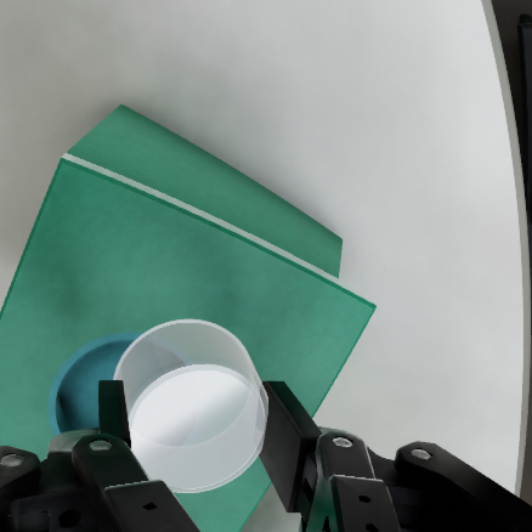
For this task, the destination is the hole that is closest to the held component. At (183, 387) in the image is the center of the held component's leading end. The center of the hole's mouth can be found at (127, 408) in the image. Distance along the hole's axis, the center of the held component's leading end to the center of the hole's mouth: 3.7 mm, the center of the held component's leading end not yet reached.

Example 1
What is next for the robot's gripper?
Tilt the held component's rear end 2.9° towards the camera, pivoting on its leading end. Shift the held component 19.1 mm left and 4.9 mm away from the camera. Then guide it straight in.
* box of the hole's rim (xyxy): [55, 340, 199, 470]
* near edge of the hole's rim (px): (110, 341)
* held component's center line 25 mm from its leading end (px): (196, 428)
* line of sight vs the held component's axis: 28.8°
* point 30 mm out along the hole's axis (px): (133, 456)
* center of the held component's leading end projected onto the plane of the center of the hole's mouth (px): (182, 382)
